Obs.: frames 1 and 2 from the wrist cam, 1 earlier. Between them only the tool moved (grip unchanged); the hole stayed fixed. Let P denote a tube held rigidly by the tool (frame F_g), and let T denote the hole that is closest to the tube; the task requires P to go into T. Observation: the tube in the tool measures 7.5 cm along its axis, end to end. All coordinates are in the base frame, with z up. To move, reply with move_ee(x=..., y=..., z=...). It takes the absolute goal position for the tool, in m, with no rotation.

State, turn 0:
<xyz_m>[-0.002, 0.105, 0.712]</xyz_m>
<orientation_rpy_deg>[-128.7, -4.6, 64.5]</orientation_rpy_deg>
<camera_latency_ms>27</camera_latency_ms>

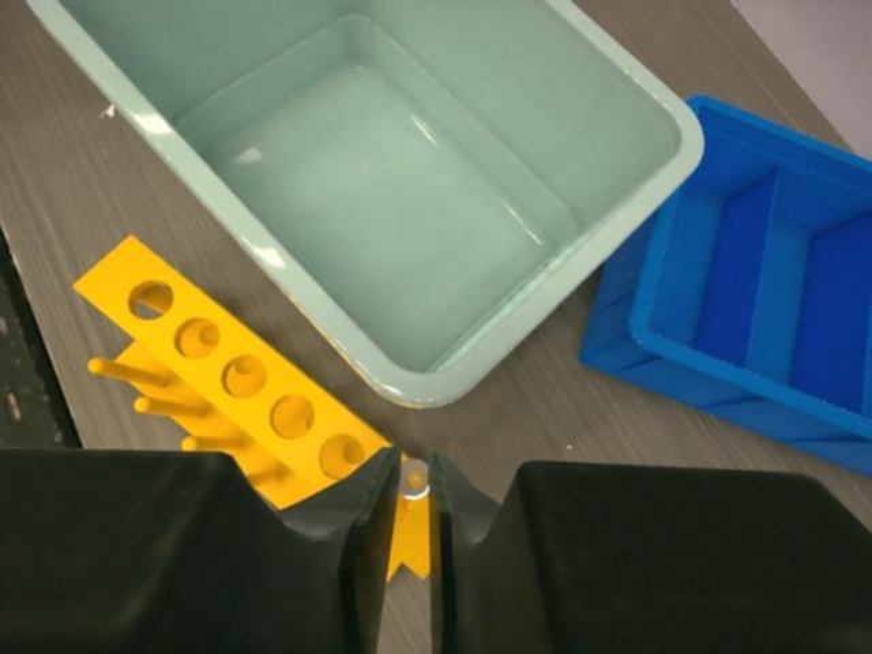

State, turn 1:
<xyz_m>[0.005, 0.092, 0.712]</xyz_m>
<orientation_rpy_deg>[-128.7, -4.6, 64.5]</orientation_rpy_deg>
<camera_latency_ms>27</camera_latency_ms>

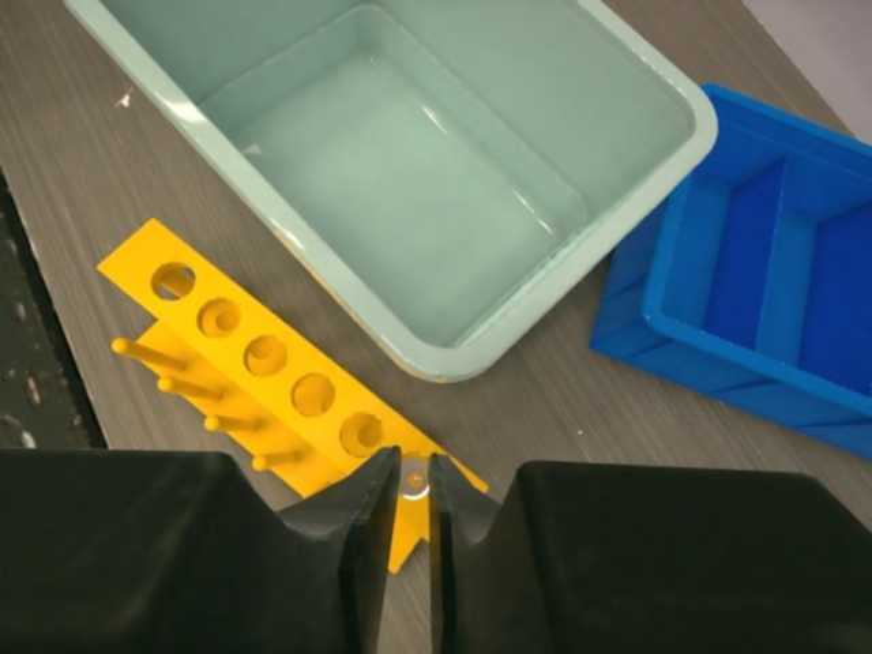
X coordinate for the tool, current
0.005

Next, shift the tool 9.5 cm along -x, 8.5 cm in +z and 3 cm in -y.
move_ee(x=-0.090, y=0.062, z=0.797)
